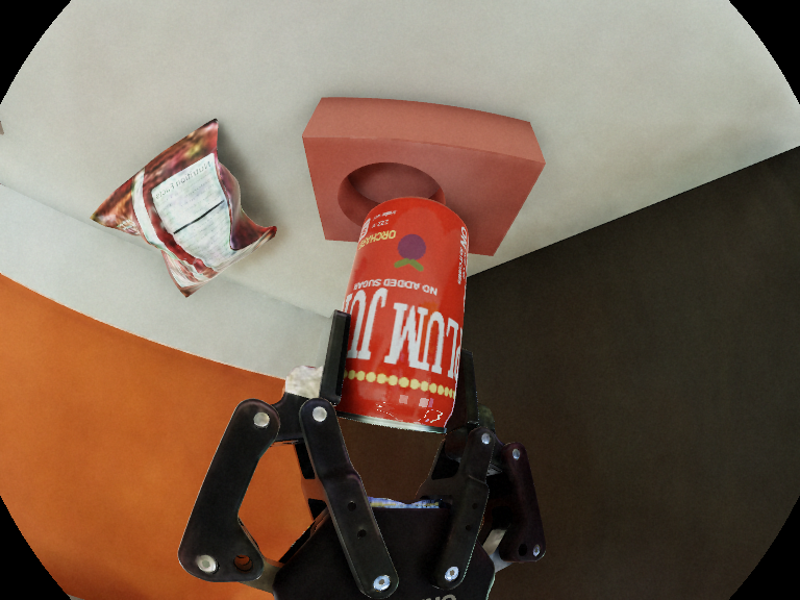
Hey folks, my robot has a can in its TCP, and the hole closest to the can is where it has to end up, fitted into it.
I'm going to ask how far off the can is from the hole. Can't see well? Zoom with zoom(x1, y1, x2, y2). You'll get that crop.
zoom(140, 30, 580, 470)
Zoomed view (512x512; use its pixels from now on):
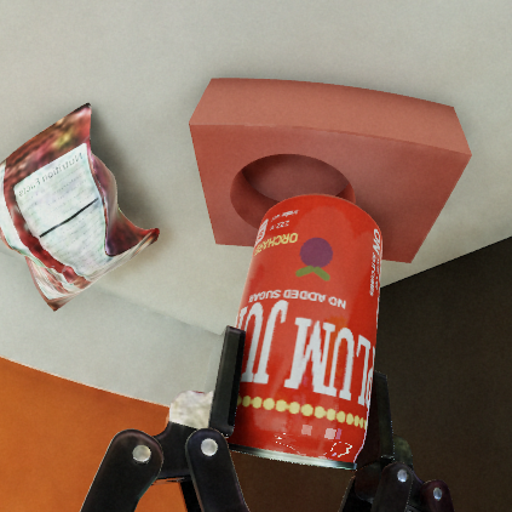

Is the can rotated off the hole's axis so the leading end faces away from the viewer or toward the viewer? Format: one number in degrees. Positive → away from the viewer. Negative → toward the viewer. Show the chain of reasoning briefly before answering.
If it were straight, the can would be seen about 52° from end-on
It's seen about 53° from end-on
Its back end leans 53 - 52 = 1° away from the viewer, so its leading end points toward the viewer
Answer: -1

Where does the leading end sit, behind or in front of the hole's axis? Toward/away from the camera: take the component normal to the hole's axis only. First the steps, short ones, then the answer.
Leading end at [322, 227], hole at [292, 201]
Gap along the axis ≈ 7.1 mm
Pushed straight in, it lands at [323, 215]
Its miss has a component of 11.8 px away from the viewer
Scale that way ≈ 1.37 px/mm
Offset = 11.8 / 1.37 = 8.6 mm
Answer: behind

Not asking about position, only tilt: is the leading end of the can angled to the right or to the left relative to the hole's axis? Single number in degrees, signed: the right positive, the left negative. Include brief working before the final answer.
Leading end at [322, 227]
50 mm back along its center line: [306, 325]
If it were straight, that would be at [316, 325]
The difference has a component of 9.8 px to the left
At about 2.45 px/mm, that's 9.8 / 2.45 = 4.0 mm
Its back end leans asin(4.0 / 50) = 5° that way, so its leading end points to the right
Answer: 5

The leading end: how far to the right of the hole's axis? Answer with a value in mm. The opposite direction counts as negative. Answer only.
15.2

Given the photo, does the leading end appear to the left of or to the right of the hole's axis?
right

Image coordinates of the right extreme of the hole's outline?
[354, 207]

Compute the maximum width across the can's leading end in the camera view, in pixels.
104 px

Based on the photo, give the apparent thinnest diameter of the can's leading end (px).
63 px

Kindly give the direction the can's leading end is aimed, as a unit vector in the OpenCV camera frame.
[0.15, -0.91, 0.39]

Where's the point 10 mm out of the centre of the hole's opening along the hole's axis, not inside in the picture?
[290, 217]
